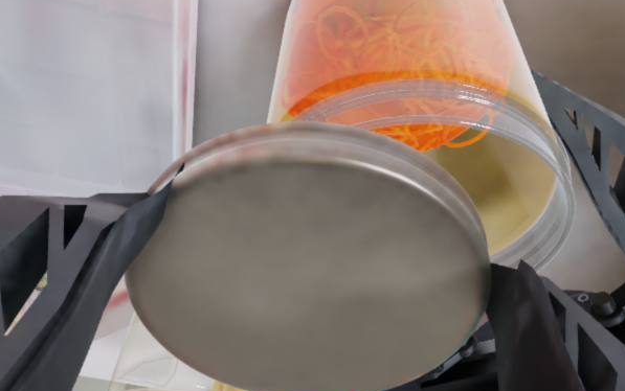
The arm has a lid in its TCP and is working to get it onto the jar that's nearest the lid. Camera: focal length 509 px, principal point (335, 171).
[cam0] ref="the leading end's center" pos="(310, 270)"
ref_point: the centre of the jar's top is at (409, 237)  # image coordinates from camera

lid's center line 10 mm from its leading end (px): (307, 303)
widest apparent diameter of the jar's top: 324 px
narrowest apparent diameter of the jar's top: 196 px
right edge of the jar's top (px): (570, 238)
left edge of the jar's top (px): (253, 236)
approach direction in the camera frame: [0.03, -0.72, 0.69]
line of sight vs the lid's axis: 46.8°
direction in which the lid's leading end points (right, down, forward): [0.01, -0.58, 0.81]
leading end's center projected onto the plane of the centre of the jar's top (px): (313, 230)
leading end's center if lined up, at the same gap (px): (412, 278)
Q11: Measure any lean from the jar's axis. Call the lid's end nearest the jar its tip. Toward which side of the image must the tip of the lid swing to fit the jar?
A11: Right
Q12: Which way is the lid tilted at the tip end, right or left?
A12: Left
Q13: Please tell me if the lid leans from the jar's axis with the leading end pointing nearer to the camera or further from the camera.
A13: further
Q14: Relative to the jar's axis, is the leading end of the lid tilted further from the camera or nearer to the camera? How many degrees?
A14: 10.7° further
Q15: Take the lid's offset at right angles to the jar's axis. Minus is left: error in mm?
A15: -25 mm
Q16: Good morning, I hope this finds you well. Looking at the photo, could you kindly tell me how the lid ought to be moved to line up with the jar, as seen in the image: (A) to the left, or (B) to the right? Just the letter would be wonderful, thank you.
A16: B
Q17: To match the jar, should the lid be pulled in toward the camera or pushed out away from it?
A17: Pushed out
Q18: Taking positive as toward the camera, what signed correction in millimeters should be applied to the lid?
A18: -3 mm
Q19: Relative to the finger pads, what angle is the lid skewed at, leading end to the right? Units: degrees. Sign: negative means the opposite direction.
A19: -0.3
